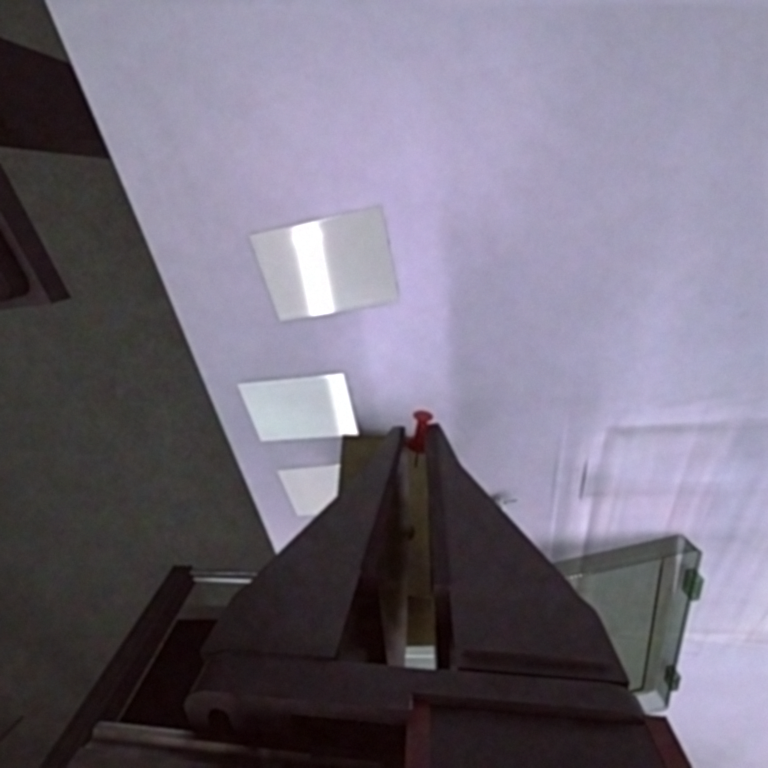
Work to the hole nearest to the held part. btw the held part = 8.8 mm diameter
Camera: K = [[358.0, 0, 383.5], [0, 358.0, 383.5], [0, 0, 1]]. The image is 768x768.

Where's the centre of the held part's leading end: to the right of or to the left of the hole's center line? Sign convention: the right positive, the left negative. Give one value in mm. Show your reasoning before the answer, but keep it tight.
Leading end at (415, 468), hole at (401, 530)
Gap along the axis ≈ 34.7 mm
Pushed straight in, it lands at (405, 534)
Its miss has a component of 5.0 px to the right
Scale that way ≈ 2.48 px/mm
Offset = 5.0 / 2.48 = 2.0 mm
So: 2.0
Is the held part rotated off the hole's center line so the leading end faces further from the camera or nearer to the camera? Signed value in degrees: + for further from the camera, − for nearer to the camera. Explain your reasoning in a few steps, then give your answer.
Leading end at (415, 468)
20 mm back along its center line: (422, 420)
If it were straight, that would be at (422, 422)
The difference has a component of 2.8 px further from the camera
At about 1.67 px/mm, that's 2.8 / 1.67 = 1.7 mm
Its rear end leans asin(1.7 / 20) = 5° that way, so its leading end points nearer to the camera
So: -5
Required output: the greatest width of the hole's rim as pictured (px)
28 px
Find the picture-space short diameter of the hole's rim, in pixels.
23 px
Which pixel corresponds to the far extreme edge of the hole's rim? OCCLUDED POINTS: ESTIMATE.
(402, 519)
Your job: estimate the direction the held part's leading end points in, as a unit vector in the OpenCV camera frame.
[-0.08, 0.91, 0.40]
